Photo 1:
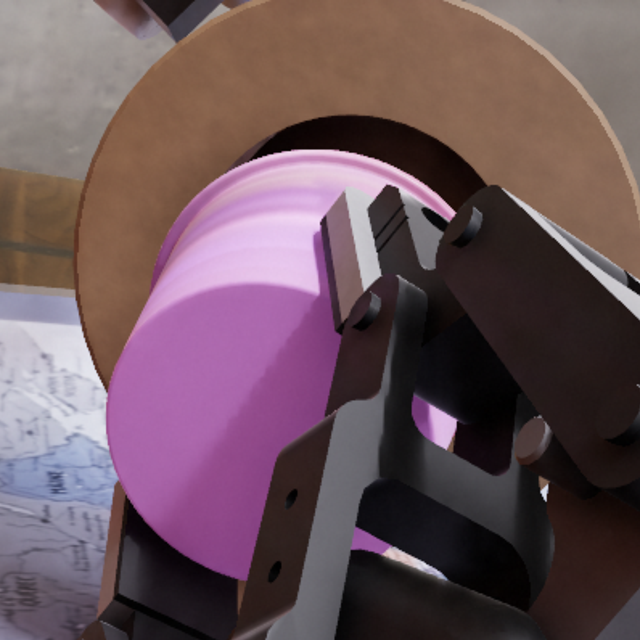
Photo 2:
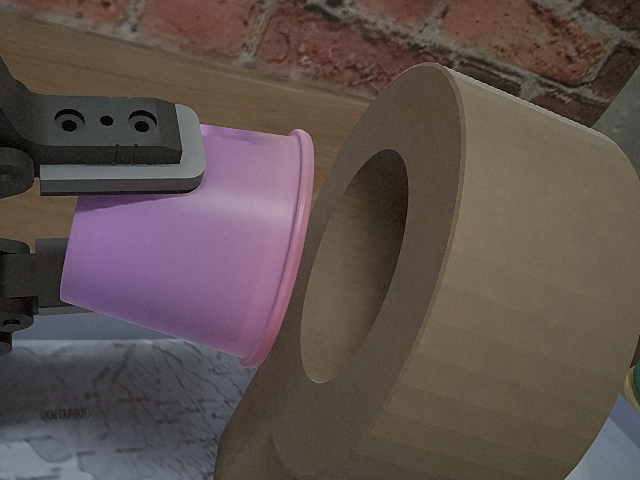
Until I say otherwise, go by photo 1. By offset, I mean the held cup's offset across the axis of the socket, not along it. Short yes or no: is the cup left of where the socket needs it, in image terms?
Yes
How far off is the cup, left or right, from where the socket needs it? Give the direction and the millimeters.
3.0 mm left
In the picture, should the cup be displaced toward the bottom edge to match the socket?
No
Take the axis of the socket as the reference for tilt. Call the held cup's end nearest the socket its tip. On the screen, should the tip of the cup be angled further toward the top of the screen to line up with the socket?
No
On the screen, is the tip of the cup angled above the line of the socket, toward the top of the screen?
Yes
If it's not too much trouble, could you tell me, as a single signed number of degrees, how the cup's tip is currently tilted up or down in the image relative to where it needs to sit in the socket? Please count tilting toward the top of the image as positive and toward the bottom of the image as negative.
+6.3°
